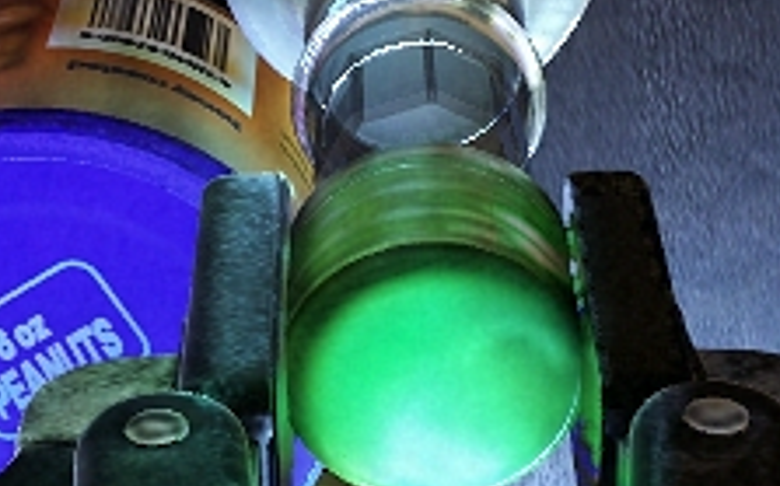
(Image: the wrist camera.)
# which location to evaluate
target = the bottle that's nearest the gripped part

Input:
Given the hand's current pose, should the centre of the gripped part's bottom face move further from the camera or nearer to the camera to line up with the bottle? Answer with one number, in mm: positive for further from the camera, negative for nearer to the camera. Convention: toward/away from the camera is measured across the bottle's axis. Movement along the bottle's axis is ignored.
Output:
-2.0
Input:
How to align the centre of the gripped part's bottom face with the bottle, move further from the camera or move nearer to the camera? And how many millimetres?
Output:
2.0 mm nearer
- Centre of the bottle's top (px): x=424, y=189
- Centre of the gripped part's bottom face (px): x=427, y=268
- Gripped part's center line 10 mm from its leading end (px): x=429, y=328
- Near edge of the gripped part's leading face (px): x=418, y=139
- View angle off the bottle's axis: 28°
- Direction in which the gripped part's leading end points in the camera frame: [0.00, -0.46, 0.89]
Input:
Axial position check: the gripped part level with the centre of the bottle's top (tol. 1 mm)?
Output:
No
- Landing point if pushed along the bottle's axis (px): x=423, y=208
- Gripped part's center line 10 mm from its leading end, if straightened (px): x=431, y=328
